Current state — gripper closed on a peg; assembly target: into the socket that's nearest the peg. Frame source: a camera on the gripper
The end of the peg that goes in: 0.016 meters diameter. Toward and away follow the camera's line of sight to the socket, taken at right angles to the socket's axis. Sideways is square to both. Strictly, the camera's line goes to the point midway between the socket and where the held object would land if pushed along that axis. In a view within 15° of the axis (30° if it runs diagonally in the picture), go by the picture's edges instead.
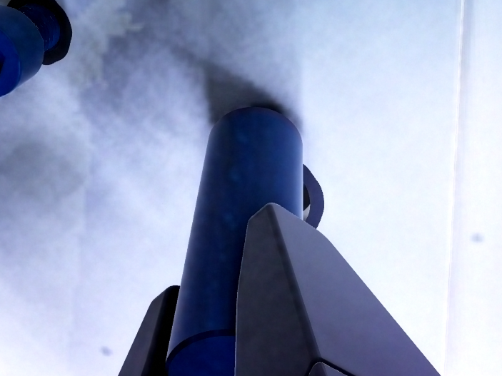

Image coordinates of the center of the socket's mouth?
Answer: (262, 200)

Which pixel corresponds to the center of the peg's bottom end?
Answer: (255, 146)

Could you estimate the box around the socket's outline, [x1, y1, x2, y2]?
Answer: [216, 157, 310, 241]

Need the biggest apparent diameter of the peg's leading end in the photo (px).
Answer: 95 px

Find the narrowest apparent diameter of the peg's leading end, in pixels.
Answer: 79 px

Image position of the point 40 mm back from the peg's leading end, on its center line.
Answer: (236, 321)

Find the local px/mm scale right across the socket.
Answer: 5.6

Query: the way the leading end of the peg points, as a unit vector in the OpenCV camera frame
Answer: [0.05, -0.58, 0.81]

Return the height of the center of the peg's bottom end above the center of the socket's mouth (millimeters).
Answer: 3.6 mm

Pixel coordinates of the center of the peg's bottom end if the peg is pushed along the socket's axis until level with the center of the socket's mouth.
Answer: (259, 138)

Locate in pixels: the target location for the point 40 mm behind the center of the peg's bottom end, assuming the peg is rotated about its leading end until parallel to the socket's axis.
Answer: (186, 280)

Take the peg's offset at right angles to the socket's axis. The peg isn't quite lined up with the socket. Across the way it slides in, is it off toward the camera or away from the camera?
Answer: toward

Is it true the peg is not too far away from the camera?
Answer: Yes

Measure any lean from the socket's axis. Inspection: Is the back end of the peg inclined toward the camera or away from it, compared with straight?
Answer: The back end is inclined 4.8° away from the camera.
